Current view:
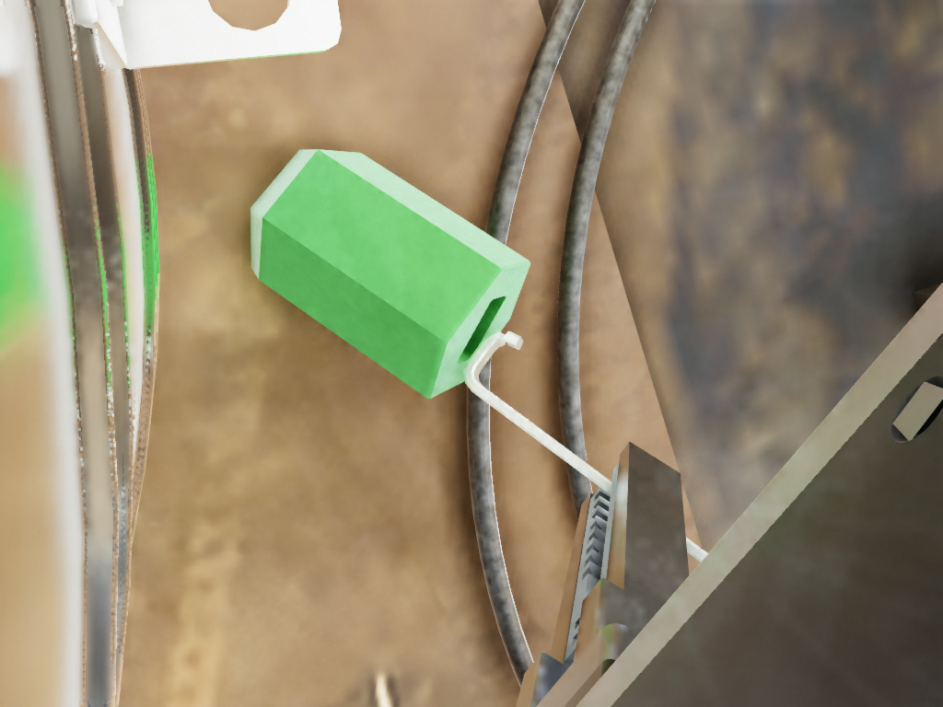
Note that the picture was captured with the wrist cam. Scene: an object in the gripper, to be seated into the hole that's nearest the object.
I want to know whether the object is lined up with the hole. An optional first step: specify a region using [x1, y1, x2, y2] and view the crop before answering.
[350, 170, 640, 460]
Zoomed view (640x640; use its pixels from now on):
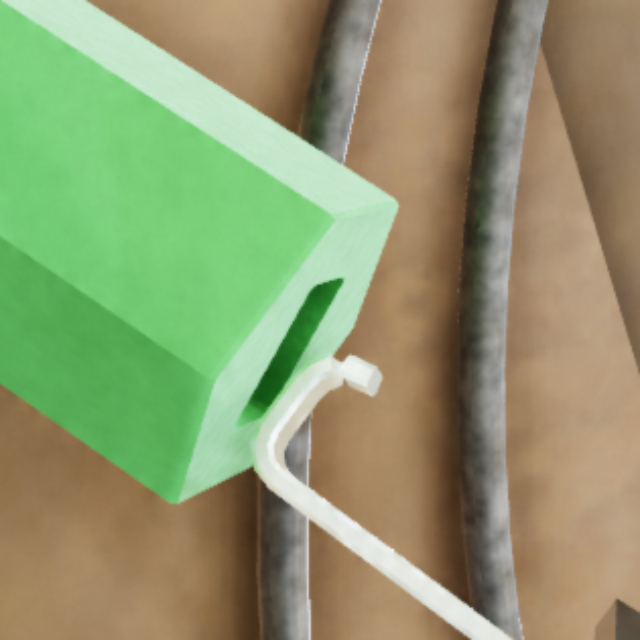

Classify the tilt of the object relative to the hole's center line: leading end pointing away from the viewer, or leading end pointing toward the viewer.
toward

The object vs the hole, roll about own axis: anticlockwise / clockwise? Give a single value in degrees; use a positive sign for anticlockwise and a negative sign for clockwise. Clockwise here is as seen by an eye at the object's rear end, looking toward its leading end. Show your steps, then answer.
Across its leading end, its midline runs from (245, 451) to (320, 349)
Matched to the hole, that would run from (251, 449) to (315, 349)
So it's rolled about 21° clockwise
=> -21

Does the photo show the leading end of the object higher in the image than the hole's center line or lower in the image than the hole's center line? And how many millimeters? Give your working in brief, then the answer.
Leading end at (283, 400), hole at (289, 352)
Gap along the axis ≈ 0.9 mm
Pushed straight in, it lands at (275, 394)
Its miss has a component of 43.3 px toward the bottom of the picture
Scale that way ≈ 10.53 px/mm
Offset = 43.3 / 10.53 = 4.1 mm
=> 4.1 mm lower

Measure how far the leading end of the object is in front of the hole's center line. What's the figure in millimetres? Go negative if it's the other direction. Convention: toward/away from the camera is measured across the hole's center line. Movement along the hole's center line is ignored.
-4.8

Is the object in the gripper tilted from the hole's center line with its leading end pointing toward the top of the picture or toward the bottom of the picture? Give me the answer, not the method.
up

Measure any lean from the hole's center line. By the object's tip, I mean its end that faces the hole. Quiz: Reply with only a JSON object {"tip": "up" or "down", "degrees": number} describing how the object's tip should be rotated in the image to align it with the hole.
{"tip": "down", "degrees": 2}

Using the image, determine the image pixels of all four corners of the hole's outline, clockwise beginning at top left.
(312, 285), (347, 275), (268, 414), (231, 430)

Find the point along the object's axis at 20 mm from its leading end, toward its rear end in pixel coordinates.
(451, 523)

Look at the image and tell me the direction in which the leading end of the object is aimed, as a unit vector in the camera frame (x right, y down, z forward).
[-0.79, -0.58, 0.18]

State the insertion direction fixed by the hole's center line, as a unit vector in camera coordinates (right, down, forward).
[-0.80, -0.55, 0.23]

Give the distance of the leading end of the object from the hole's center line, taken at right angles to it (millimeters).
6.3
